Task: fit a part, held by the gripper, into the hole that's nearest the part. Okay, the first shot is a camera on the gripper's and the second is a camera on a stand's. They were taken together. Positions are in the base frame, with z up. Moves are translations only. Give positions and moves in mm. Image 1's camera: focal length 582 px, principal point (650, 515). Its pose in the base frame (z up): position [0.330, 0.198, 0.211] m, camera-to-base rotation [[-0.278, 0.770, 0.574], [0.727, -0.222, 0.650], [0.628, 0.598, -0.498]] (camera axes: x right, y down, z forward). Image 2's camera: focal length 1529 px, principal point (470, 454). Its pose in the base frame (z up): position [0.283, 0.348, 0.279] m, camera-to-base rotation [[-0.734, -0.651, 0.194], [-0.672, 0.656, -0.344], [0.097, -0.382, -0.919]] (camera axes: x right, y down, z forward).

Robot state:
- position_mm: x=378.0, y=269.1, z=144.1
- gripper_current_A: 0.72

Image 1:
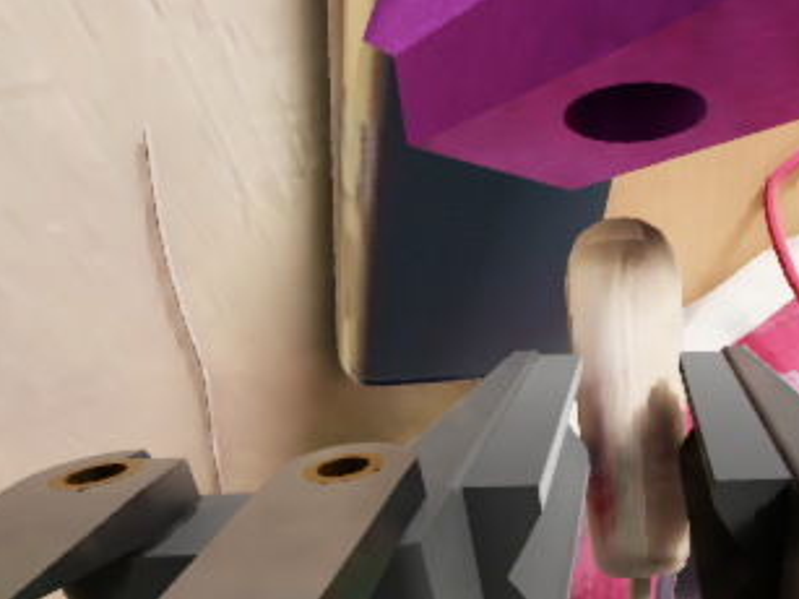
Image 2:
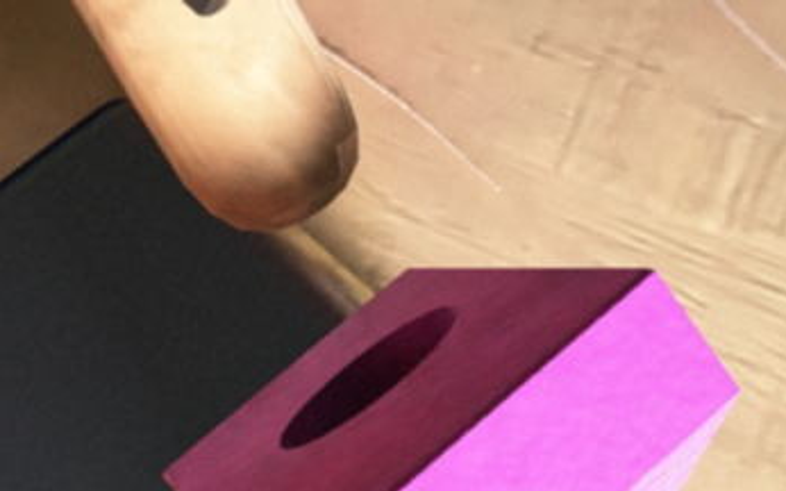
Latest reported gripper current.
0.72 A
